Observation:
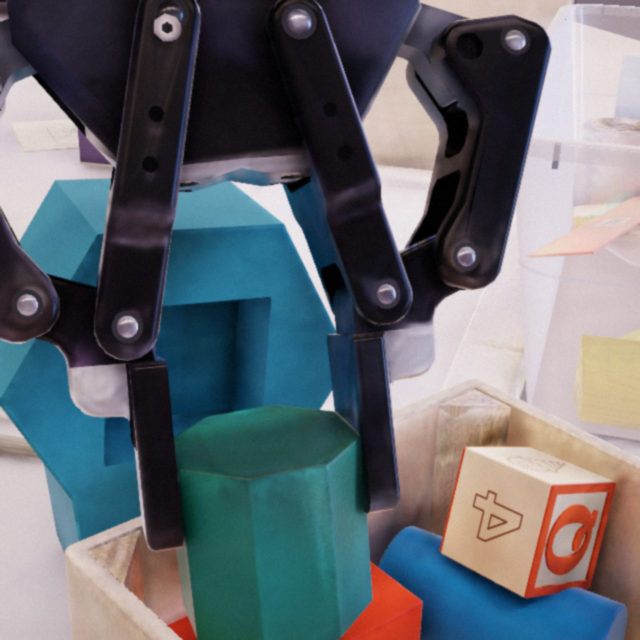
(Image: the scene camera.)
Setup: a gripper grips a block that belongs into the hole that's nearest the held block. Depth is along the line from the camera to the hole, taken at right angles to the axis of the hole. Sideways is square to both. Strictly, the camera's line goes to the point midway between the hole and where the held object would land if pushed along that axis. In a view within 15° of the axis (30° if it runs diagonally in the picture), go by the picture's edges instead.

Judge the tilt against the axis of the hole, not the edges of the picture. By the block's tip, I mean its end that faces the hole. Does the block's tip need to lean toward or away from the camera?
It needs to lean toward the camera.

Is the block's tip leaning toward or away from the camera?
It's leaning away from the camera.

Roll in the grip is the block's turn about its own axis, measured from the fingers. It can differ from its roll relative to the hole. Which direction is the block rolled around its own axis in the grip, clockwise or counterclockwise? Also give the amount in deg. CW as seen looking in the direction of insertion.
1 degree counterclockwise

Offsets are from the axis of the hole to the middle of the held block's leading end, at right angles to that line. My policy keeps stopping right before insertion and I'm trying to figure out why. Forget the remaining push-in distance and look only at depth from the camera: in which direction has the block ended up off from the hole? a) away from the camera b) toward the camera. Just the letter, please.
a

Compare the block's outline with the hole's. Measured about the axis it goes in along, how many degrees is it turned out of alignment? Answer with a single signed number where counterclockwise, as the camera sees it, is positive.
+6 degrees

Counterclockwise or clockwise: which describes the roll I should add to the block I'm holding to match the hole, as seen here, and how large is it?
Clockwise, 6°.

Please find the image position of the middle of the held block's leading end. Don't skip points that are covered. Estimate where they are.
(247, 488)

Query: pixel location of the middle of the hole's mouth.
(188, 381)

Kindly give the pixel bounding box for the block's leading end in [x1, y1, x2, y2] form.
[197, 402, 293, 573]

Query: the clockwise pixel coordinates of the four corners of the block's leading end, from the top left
(197, 417), (279, 402), (293, 556), (215, 573)

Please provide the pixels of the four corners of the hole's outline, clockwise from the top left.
(106, 311), (271, 296), (260, 443), (103, 466)

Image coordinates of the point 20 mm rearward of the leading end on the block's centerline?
(270, 523)

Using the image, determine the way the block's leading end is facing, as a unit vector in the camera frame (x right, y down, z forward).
[-0.31, -0.23, 0.92]

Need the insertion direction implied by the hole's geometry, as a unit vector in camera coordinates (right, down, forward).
[-0.42, -0.39, 0.82]

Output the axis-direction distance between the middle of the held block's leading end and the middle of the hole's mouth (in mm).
40

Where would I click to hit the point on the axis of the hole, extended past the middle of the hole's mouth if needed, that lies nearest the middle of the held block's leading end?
(245, 458)

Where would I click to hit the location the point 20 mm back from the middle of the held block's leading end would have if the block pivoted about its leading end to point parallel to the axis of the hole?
(281, 536)

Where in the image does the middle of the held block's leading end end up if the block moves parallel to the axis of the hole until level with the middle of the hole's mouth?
(190, 409)
